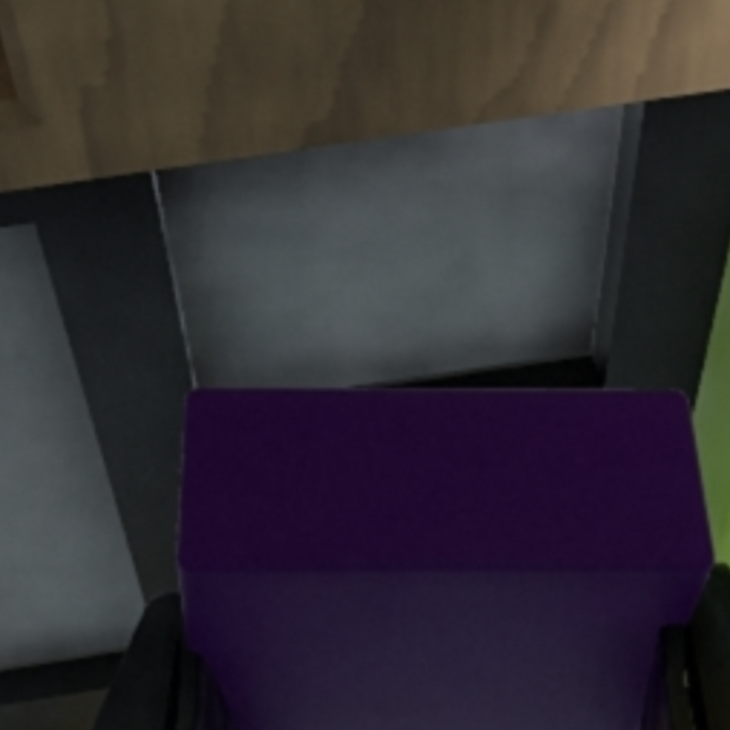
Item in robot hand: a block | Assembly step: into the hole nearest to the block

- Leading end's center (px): [421, 515]
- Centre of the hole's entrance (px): [403, 287]
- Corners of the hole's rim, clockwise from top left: [144, 152], [649, 81], [605, 391], [205, 453]
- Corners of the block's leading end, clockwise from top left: [183, 381], [690, 383], [608, 620], [207, 621]
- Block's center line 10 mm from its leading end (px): [428, 664]
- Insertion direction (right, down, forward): [-0.16, -0.80, 0.58]
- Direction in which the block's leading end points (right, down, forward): [-0.02, -0.83, 0.56]
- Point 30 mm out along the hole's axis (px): [499, 690]
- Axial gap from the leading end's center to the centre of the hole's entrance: 17 mm
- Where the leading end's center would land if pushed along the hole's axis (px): [376, 310]
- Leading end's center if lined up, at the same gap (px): [452, 493]
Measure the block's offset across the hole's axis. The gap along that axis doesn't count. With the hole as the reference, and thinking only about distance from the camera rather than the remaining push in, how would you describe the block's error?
Further from the camera than the target
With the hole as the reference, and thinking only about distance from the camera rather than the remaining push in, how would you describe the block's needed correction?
Closer to the camera
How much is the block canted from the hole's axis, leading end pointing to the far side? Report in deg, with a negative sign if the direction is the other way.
-1
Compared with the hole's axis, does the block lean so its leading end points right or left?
Right
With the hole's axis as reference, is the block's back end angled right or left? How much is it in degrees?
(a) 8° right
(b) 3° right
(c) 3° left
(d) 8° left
d
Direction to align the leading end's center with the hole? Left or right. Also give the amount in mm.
Right, 2 mm
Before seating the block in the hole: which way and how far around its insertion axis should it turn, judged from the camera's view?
counterclockwise 4°
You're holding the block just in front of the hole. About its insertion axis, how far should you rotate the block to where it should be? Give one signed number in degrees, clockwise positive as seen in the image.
-4°
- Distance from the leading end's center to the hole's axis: 3 mm
